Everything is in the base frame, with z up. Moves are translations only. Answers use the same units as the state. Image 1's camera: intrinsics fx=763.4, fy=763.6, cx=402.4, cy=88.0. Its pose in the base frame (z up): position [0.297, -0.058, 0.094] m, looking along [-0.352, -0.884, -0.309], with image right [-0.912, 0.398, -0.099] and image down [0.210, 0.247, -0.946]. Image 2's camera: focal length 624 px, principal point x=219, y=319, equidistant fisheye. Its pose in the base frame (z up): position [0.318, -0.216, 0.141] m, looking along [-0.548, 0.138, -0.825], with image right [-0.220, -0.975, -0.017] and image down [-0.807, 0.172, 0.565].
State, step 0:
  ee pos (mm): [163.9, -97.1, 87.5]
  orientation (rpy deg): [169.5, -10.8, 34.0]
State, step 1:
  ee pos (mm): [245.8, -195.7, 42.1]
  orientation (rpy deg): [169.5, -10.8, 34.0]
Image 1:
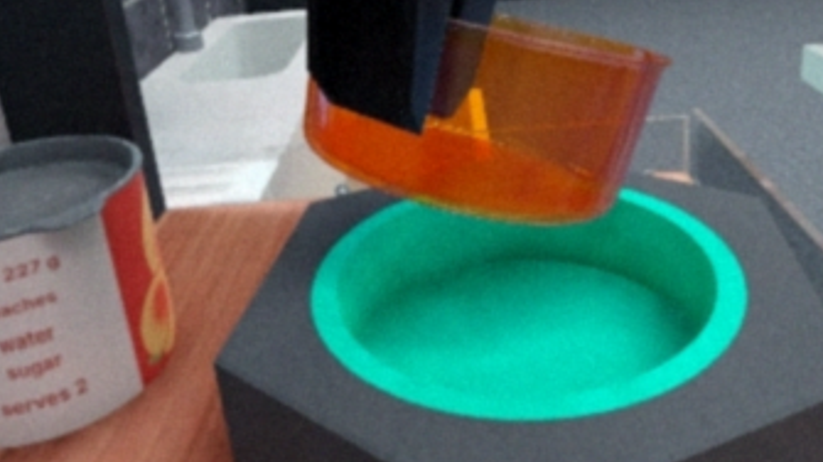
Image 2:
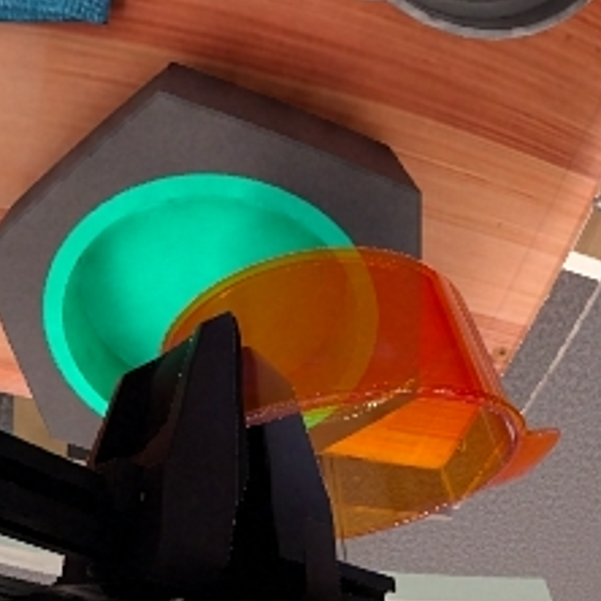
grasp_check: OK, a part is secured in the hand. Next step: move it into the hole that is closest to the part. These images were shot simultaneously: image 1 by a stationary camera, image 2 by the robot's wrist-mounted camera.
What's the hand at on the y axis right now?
-195.7
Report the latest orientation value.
[169.5, -10.8, 34.0]
